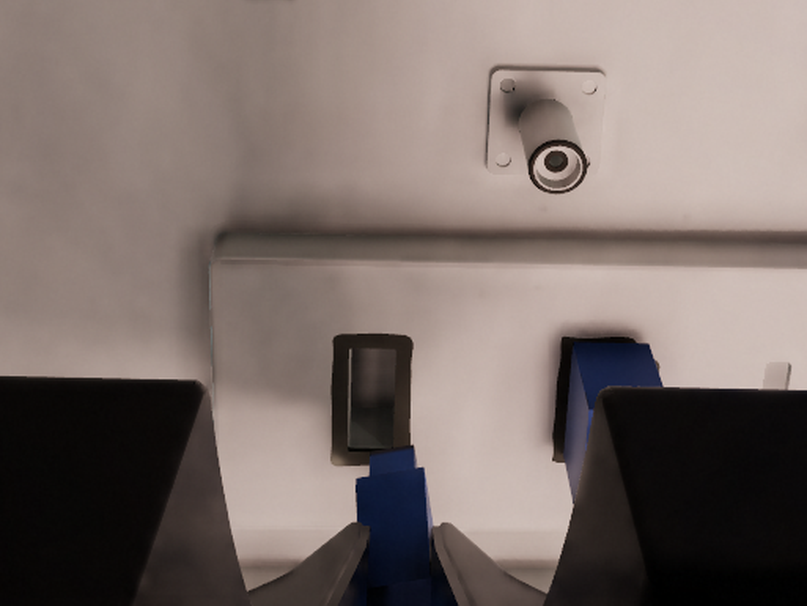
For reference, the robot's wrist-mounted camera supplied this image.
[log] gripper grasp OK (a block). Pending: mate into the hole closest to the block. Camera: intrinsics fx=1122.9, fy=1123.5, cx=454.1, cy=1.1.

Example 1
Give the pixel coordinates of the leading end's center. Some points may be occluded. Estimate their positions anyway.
[401, 507]
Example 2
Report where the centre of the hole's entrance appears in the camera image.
[371, 401]
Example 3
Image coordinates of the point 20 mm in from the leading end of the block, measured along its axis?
[400, 590]
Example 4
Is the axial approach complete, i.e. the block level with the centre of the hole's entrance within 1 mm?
No
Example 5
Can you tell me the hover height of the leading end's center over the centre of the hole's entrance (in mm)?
15.3 mm
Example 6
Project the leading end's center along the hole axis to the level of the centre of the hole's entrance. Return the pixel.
[402, 437]
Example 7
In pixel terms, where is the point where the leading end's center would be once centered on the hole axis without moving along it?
[367, 468]
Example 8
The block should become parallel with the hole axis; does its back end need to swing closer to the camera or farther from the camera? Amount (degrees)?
Farther, 13°
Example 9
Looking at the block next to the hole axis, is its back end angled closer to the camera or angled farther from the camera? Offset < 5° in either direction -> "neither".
Closer
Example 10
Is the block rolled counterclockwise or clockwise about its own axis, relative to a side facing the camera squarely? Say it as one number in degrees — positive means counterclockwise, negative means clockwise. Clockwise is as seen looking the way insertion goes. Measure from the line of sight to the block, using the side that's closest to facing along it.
9
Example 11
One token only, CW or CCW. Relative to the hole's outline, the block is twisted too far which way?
CCW
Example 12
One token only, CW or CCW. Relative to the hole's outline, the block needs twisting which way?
CW
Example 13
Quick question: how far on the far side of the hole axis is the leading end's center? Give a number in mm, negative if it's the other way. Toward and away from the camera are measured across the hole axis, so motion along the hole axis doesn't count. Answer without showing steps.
6.7
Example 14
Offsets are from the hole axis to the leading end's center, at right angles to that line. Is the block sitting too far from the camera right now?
Yes
